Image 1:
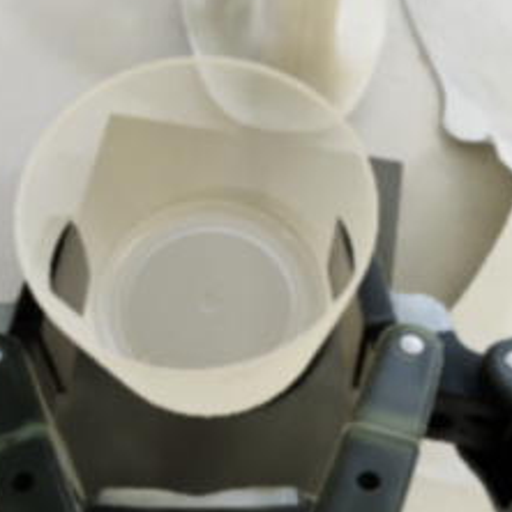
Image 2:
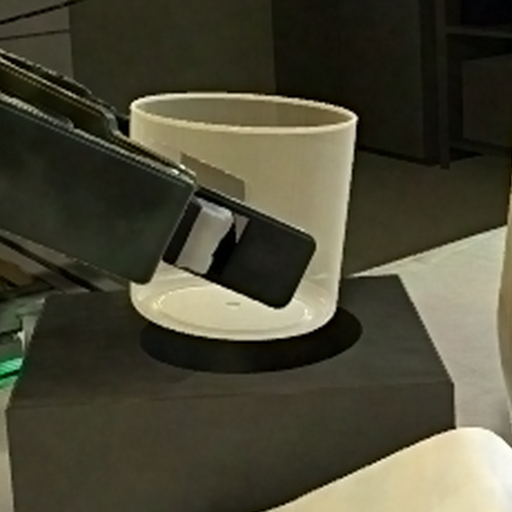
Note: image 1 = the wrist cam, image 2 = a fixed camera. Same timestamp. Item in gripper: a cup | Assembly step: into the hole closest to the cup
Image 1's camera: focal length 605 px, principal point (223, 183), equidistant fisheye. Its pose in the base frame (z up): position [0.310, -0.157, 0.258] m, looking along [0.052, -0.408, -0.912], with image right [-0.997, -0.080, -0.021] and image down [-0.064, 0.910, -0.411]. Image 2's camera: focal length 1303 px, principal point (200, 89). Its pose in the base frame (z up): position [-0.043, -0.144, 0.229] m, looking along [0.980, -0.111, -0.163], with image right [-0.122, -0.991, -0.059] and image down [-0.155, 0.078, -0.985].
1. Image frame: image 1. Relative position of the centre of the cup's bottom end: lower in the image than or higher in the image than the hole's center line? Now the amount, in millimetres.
4 mm lower

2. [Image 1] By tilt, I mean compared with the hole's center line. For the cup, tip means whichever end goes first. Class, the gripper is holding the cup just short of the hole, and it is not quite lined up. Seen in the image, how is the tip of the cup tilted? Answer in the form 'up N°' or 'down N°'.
down 6°

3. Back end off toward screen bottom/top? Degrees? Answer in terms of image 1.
Toward screen top, 6°

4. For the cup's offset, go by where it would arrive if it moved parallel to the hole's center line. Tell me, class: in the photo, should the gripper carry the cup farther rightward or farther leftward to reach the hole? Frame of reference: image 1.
It should carry it farther rightward.

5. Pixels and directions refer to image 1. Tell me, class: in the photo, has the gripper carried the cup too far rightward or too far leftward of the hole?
It has carried it too far leftward.
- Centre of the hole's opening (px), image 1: (222, 295)
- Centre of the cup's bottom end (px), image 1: (209, 305)
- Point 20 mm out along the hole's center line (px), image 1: (220, 275)
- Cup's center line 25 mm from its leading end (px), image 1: (203, 269)
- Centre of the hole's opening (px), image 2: (249, 331)
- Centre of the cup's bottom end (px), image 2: (232, 310)
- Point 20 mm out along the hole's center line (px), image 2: (246, 265)
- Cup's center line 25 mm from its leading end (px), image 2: (237, 227)
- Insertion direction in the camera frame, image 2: [0.06, 0.98, 0.16]
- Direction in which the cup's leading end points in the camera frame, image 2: [-0.05, 0.99, 0.13]
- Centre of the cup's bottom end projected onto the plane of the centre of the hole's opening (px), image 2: (233, 329)
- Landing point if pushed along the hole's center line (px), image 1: (210, 310)

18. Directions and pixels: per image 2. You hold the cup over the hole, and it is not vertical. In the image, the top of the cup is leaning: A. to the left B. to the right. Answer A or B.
B
